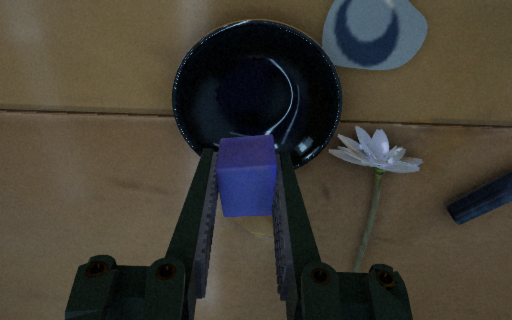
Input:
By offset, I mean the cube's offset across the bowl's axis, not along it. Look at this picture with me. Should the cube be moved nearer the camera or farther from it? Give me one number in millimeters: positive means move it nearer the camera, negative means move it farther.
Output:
+15 mm

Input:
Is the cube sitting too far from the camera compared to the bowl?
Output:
Yes

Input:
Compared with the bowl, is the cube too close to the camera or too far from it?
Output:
Too far

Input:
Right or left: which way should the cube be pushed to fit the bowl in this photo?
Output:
It should be pushed to the right.
